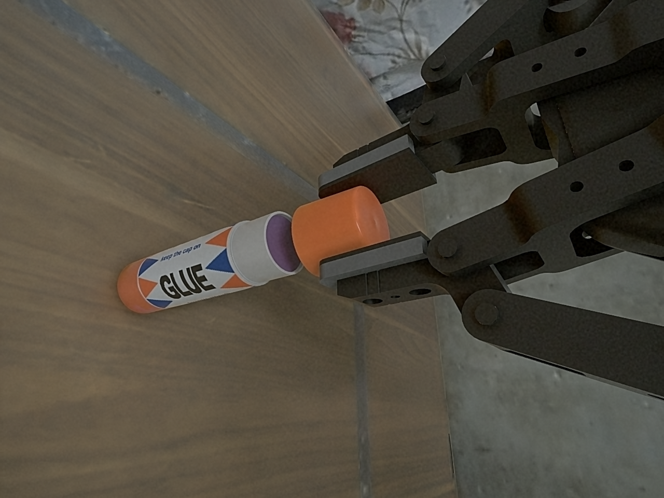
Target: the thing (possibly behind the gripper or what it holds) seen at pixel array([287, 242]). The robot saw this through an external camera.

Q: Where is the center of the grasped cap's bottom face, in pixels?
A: (314,240)

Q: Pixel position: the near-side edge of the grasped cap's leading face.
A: (294,247)

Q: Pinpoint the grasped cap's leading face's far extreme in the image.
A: (330,235)

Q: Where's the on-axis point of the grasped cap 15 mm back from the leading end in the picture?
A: (349,229)

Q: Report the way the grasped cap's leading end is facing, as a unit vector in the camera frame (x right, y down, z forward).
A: [-0.84, 0.24, 0.48]

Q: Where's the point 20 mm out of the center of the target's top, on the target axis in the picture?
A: (330,228)

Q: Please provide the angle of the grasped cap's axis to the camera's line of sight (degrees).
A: 59°

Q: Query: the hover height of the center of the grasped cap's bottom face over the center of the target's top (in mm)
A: 11 mm

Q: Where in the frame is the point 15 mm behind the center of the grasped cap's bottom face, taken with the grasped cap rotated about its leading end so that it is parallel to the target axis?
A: (348,230)

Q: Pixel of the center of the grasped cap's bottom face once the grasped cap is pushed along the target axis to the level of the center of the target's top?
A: (290,248)

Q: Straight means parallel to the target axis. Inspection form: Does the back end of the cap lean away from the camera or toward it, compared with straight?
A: The back end leans 2° away from the camera.

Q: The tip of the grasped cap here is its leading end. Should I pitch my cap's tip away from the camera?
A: Yes.
